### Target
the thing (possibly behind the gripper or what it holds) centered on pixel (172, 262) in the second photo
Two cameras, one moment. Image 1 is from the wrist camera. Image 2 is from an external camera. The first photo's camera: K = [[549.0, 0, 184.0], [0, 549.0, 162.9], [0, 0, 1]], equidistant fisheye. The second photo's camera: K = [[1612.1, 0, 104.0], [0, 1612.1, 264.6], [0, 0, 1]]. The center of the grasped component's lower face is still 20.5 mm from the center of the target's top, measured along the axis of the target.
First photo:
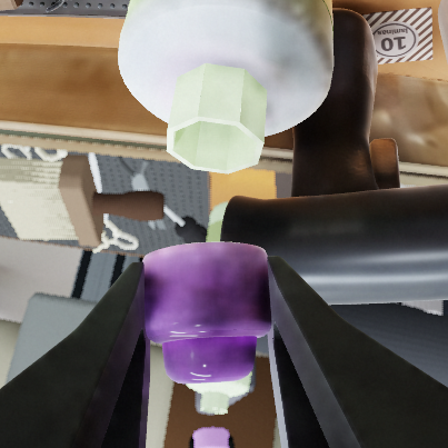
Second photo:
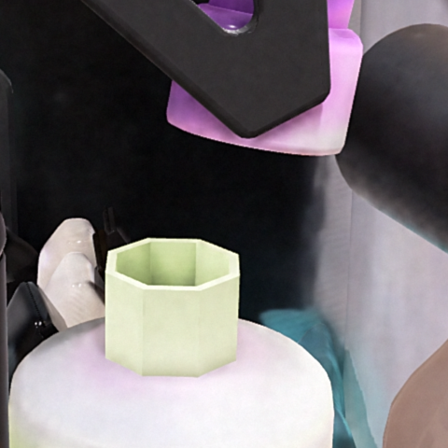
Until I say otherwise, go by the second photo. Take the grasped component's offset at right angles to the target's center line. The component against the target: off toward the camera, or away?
away
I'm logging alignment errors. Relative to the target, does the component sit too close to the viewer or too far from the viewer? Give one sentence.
It sits too far from the viewer.
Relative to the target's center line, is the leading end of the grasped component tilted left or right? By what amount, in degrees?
left, 9°
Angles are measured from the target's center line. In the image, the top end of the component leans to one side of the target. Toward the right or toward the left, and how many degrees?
Toward the right, 9°
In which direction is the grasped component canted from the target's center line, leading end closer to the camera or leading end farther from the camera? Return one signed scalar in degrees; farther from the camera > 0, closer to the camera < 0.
-12
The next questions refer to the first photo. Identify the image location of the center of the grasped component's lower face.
[204, 255]
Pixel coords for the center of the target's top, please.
[213, 147]
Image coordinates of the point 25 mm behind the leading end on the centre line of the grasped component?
[210, 369]
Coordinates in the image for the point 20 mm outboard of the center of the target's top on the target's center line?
[202, 229]
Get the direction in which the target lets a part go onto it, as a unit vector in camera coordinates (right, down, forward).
[0.14, -0.84, 0.53]
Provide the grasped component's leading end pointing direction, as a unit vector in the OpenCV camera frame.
[-0.05, -0.92, 0.38]
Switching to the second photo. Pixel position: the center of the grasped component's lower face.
[253, 137]
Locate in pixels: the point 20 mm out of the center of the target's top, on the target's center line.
[174, 142]
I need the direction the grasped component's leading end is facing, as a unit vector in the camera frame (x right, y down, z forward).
[-0.17, 0.96, 0.21]
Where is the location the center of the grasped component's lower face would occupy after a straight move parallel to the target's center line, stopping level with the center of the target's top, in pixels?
[248, 260]
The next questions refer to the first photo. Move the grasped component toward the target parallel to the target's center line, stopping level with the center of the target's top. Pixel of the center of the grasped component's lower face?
[215, 176]
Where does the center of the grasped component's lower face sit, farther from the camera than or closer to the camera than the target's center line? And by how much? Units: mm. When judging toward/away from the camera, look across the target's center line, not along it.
farther, 12.1 mm
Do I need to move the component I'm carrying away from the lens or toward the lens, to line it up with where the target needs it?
I need to move it toward the lens.
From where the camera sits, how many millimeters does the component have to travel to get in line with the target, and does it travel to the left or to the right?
1.3 mm, to the left
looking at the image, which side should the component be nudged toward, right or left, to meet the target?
left
